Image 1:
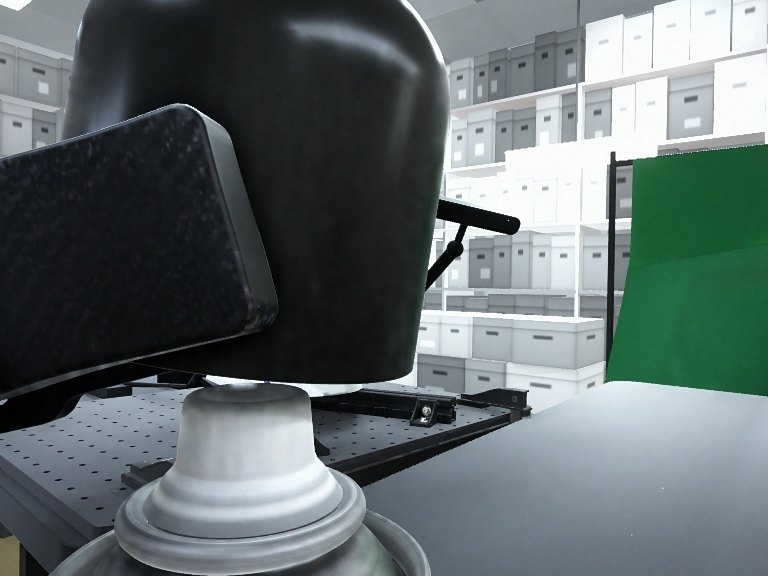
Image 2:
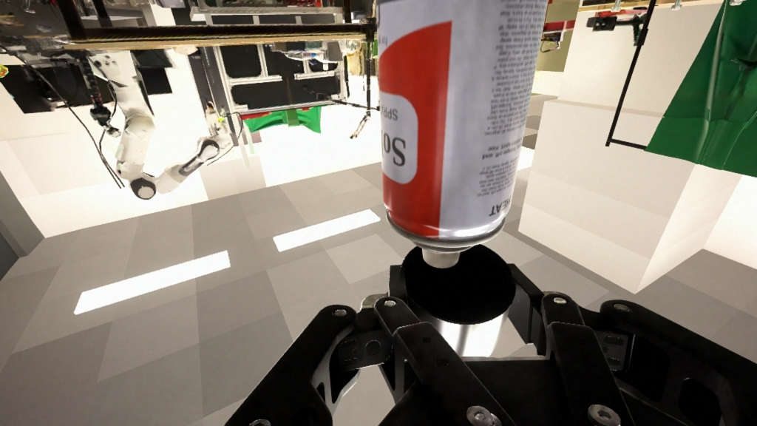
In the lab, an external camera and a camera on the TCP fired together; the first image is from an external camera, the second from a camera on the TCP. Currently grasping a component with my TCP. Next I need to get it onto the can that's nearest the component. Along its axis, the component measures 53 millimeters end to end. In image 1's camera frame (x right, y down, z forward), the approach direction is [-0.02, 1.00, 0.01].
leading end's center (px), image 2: [456, 274]
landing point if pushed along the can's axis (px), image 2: [457, 263]
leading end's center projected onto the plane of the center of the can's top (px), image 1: [237, 381]
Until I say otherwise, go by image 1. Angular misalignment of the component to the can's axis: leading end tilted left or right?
left
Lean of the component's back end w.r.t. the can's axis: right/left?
right
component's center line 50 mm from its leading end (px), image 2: [446, 334]
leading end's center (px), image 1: [237, 340]
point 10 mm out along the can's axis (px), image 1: [249, 318]
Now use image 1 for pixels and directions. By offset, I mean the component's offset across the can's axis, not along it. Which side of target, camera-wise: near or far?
Far.
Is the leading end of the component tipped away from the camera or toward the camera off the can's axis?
away
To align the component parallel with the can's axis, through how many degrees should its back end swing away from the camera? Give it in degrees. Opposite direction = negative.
3.1
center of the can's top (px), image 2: [440, 258]
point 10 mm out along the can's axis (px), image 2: [439, 274]
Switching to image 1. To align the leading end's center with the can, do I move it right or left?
right
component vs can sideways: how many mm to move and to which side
2 mm, right
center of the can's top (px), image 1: [248, 391]
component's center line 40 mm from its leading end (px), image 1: [280, 72]
